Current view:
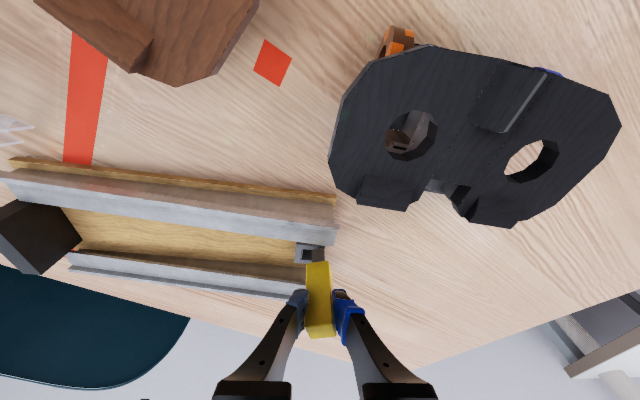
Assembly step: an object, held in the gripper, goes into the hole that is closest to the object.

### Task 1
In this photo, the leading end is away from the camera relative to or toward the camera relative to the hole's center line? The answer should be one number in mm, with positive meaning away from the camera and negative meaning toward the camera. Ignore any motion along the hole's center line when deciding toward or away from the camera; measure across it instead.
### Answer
-9.3
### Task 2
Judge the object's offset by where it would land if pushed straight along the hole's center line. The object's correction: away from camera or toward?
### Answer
Away from the camera.
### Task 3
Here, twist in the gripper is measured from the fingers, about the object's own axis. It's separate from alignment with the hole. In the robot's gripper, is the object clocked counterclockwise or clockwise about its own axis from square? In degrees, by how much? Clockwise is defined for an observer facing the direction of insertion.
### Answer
Unclear from this view: somewhere between 9° clockwise and 21° counterclockwise. I'd look again from closer, or from another side.
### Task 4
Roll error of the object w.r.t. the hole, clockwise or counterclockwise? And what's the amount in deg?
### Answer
Unclear from this view: probably between 13° counterclockwise and 43° counterclockwise. I'd look again from closer, or from another side.
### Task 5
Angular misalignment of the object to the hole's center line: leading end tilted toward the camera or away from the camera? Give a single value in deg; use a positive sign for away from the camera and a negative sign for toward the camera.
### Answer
0
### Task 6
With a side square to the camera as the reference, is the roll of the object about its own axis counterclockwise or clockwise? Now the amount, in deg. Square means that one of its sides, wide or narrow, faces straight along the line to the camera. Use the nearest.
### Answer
Can't tell exactly from this view: somewhere between 0° and 30° counterclockwise. A closer look or another angle would help.
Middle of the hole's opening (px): (309, 255)
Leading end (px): (319, 251)
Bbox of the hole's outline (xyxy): [300, 249, 317, 260]
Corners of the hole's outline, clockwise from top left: (302, 249), (317, 250), (315, 260), (300, 259)
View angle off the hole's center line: 50°
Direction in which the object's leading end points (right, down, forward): [-0.02, -0.59, 0.81]
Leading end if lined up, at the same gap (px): (308, 257)
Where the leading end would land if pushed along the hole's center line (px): (319, 249)
